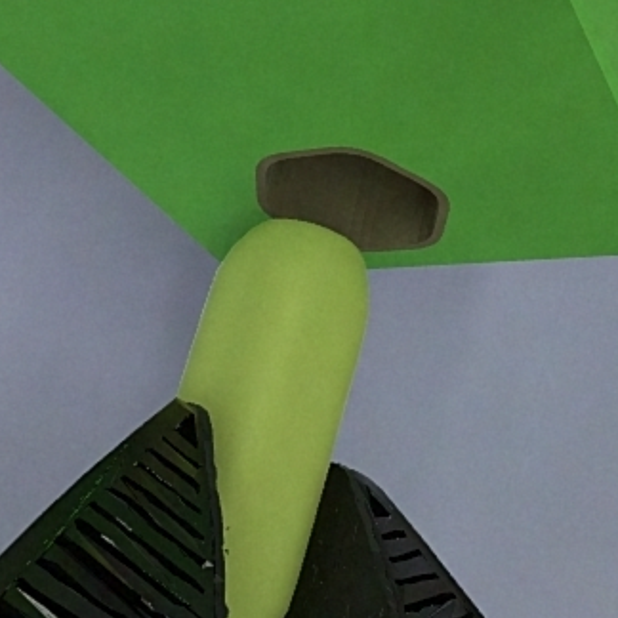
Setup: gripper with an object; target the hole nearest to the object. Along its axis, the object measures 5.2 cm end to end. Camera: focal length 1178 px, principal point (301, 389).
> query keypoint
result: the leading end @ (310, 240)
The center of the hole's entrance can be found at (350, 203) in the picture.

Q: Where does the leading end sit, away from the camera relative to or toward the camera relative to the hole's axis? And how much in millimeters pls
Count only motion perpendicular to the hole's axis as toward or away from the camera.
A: away, 2.1 mm

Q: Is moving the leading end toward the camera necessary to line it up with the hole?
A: yes

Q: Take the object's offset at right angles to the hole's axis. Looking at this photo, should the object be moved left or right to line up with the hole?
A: It should be moved right.

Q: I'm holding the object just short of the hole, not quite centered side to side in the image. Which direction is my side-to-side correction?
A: Rightward.

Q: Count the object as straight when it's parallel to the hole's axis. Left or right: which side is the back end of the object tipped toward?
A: Left

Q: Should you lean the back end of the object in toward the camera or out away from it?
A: toward

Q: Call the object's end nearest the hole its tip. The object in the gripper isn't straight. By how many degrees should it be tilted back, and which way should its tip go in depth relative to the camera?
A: 5.8°, tip away from the camera

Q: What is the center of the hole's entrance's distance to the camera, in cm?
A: 14.9 cm

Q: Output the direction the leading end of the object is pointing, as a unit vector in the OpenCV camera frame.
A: [0.27, -0.93, 0.24]

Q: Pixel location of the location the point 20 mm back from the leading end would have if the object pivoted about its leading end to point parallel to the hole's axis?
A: (275, 387)

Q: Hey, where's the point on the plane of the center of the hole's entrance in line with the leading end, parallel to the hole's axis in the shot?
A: (318, 204)
